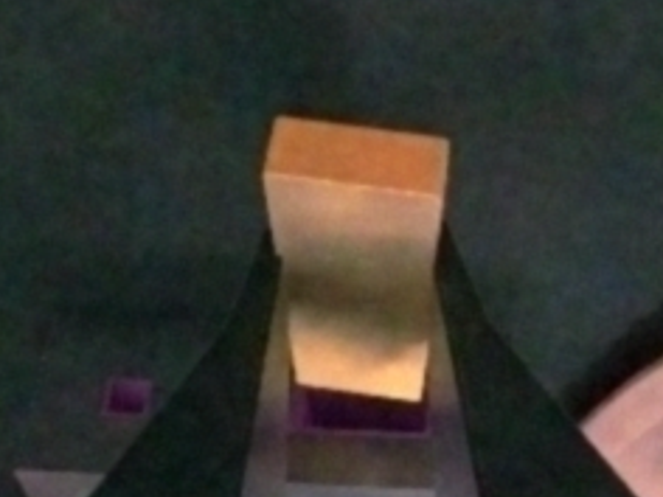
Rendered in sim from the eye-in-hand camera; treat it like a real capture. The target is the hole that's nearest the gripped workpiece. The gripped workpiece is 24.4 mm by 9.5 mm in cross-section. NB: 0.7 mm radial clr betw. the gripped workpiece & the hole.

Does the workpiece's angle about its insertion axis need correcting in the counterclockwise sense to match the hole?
Yes.
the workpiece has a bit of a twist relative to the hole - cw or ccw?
cw
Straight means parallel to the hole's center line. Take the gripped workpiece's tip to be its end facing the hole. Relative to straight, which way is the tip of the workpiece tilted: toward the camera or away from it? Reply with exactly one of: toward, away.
away
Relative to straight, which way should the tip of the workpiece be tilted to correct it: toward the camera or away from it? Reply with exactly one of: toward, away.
toward
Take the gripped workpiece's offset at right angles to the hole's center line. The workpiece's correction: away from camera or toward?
Away from the camera.
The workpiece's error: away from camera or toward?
Toward the camera.
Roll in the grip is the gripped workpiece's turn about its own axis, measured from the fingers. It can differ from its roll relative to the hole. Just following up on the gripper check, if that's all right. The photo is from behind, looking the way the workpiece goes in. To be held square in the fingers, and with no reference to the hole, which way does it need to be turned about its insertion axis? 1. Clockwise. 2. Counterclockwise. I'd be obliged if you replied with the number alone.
2
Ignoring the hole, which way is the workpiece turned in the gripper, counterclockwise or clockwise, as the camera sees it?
It's turned clockwise in the gripper.
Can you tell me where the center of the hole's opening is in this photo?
(365, 408)
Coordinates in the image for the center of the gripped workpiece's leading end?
(362, 370)
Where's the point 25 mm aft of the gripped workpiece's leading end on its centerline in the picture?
(360, 315)
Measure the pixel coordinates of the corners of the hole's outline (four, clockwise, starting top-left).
(306, 383), (427, 389), (425, 433), (302, 427)
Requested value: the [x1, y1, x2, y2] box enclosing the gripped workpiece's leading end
[297, 340, 427, 402]
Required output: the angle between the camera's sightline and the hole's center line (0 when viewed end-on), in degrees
32
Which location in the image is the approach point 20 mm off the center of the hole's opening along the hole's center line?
(363, 354)
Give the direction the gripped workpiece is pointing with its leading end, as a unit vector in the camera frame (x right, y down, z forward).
[0.00, 0.34, 0.94]
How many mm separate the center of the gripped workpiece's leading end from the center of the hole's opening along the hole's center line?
18.6 mm
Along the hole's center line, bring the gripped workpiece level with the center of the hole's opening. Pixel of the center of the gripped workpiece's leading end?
(364, 420)
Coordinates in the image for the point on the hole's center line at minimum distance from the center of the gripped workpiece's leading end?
(363, 358)
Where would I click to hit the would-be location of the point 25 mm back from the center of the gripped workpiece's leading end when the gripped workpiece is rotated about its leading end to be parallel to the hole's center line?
(359, 292)
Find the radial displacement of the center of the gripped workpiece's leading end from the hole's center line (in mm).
3.0
